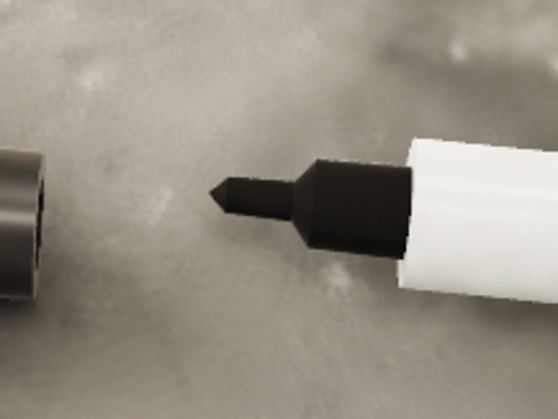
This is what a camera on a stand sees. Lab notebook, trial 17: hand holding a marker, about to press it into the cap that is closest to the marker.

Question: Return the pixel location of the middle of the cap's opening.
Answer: (39, 225)
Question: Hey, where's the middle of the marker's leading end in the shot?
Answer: (207, 192)
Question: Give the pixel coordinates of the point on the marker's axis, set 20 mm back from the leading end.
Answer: (397, 211)
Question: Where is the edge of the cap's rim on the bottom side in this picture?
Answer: (35, 274)
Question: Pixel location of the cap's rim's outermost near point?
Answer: (36, 225)
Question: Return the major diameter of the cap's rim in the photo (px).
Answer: 97
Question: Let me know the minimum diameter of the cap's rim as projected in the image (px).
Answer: 5
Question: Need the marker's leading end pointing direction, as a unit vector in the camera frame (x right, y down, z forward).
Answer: [-0.99, -0.10, 0.13]
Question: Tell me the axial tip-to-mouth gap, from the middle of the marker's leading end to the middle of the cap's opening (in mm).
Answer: 18.0
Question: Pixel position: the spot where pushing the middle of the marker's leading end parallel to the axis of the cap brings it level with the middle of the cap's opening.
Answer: (40, 181)
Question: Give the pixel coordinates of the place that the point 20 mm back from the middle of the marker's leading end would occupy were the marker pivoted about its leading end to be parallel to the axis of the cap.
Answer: (397, 205)
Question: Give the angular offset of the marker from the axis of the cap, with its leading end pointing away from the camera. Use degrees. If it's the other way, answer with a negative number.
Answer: +3
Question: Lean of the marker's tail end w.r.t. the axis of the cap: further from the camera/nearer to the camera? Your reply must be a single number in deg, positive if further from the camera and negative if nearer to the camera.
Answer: -3
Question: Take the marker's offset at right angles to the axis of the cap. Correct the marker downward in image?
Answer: Yes
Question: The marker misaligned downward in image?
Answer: No
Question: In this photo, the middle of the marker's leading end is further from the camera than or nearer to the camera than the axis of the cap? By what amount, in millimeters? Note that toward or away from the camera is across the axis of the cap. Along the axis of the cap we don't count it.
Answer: Hard to tell from this view: somewhere between 18.0 mm nearer and 2.0 mm further. A closer look or another angle would help.
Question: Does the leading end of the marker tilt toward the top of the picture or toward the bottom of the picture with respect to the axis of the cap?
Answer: up
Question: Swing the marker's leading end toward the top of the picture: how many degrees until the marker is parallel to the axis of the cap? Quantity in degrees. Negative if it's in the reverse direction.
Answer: -2
